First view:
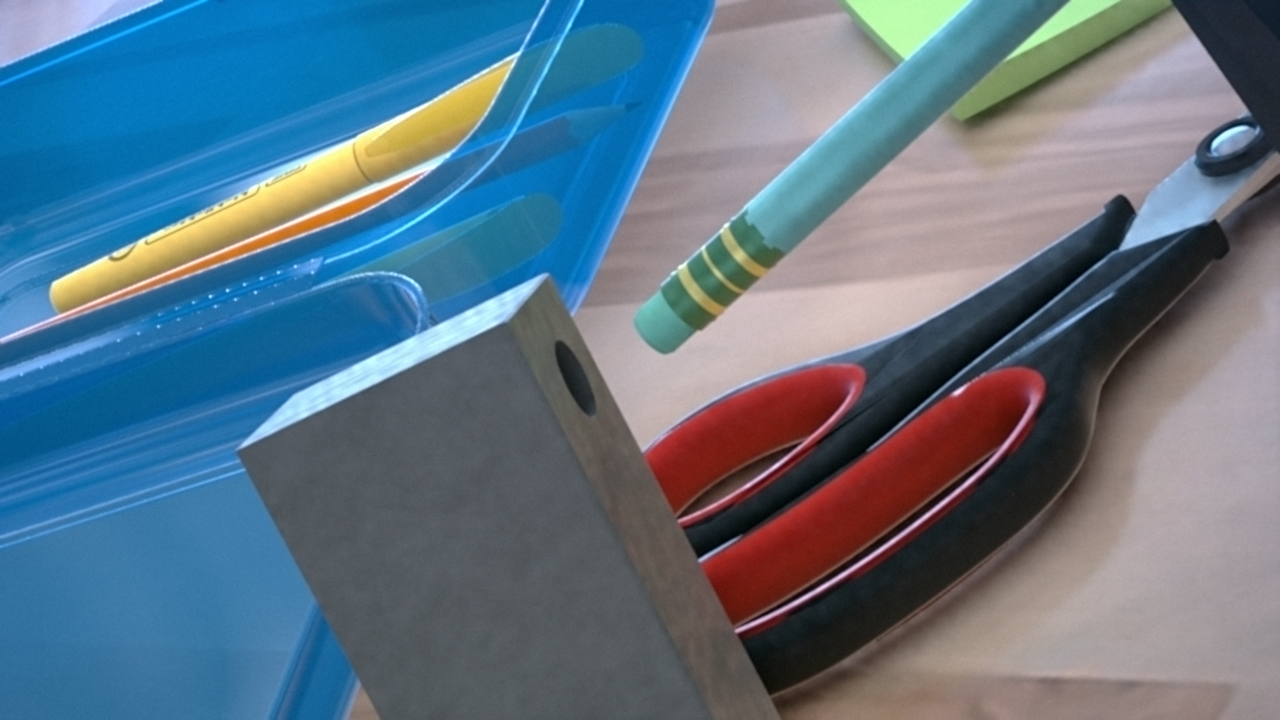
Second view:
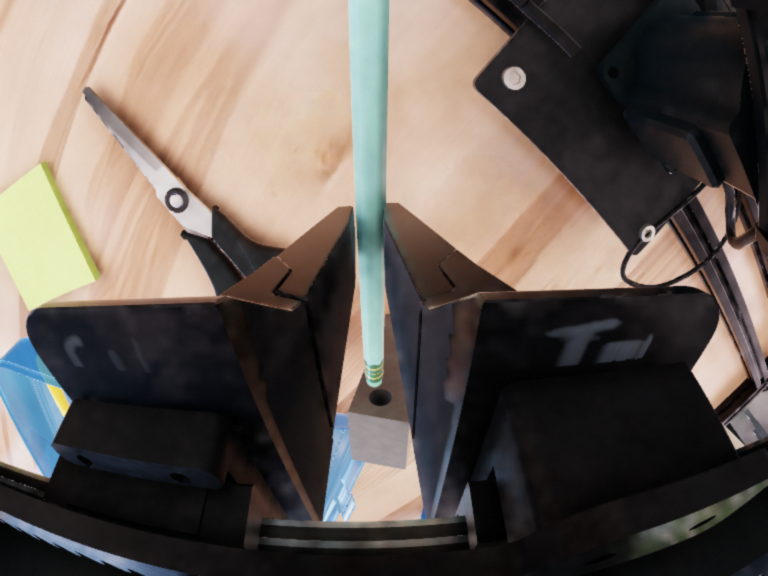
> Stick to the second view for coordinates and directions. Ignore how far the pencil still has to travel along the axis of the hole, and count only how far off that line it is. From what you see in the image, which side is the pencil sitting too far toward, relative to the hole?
The left
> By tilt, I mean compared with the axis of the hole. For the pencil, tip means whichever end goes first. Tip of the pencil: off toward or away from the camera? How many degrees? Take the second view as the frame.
Away, 17.0°
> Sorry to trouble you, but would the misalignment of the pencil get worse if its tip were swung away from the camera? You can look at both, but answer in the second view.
Yes
